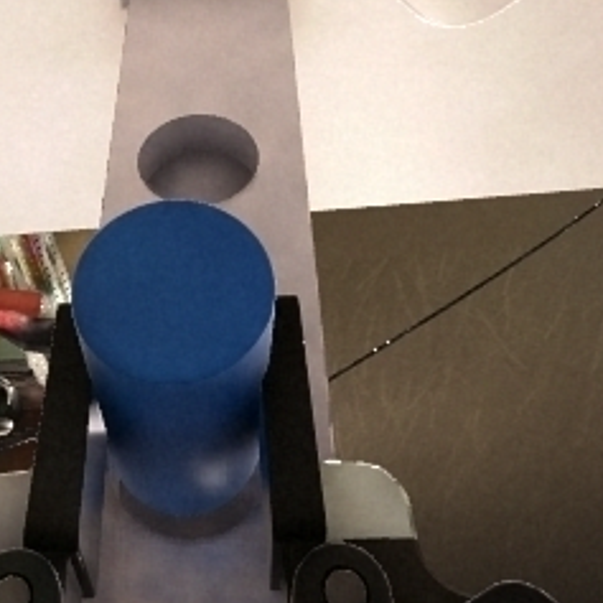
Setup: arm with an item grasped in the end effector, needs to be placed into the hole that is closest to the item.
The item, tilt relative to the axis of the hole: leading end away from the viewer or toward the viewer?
away
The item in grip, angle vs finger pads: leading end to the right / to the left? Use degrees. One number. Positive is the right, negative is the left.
0
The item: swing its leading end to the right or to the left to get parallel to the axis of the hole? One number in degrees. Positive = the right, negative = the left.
2
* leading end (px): [185, 435]
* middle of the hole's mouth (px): [190, 451]
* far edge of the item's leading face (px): [174, 364]
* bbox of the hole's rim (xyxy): [108, 373, 272, 541]
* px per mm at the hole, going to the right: 5.1
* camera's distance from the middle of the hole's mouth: 17.4 cm
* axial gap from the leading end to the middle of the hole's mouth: 6.7 mm
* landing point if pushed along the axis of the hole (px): [188, 450]
